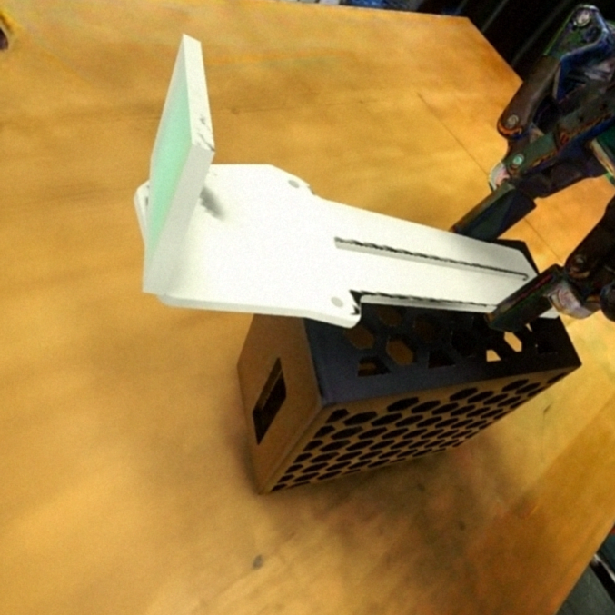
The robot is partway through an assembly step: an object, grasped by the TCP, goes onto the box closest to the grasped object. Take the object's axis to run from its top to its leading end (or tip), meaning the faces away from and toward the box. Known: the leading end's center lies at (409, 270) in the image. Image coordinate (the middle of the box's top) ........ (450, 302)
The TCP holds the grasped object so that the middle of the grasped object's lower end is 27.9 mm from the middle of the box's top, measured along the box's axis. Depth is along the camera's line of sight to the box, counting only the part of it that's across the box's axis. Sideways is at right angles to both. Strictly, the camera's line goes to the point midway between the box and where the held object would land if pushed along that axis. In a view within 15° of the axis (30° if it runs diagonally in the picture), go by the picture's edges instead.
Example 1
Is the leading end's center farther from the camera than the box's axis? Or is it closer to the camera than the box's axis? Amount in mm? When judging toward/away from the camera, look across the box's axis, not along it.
27.5 mm closer
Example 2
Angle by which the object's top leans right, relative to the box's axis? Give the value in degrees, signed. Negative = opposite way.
+3
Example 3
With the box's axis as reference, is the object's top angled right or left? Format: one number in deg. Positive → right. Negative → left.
+3
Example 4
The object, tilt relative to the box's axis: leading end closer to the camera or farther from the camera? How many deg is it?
14° closer
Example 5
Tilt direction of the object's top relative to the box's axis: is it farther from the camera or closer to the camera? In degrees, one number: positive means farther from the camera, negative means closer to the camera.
+14
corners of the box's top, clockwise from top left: (284, 224), (525, 239), (584, 365), (326, 405)
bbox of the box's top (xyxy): [284, 224, 584, 405]
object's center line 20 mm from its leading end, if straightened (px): (432, 236)
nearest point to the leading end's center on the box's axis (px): (481, 267)
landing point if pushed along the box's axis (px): (382, 308)
